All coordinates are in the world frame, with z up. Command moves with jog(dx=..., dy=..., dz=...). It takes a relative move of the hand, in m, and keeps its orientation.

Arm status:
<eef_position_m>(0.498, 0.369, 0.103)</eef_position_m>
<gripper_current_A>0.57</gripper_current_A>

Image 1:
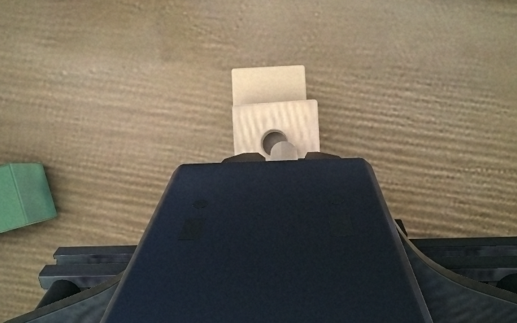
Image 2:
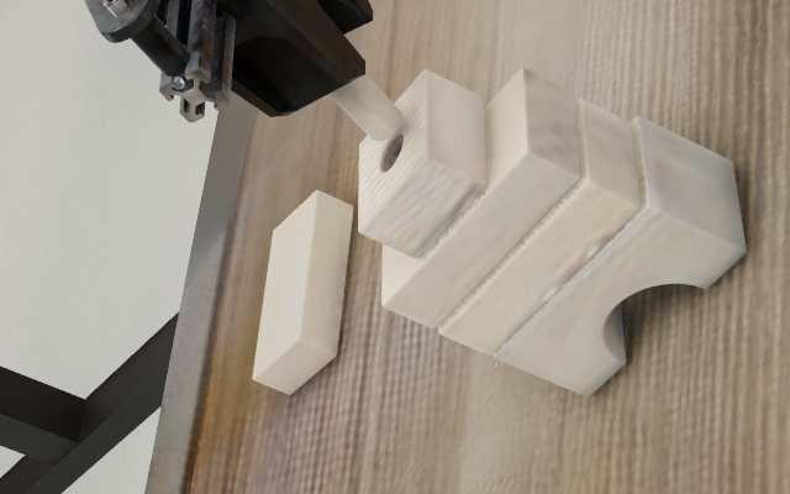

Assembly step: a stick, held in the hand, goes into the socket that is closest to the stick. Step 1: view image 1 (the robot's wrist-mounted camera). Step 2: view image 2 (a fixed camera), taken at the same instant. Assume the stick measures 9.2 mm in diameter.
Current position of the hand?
(0.498, 0.369, 0.103)
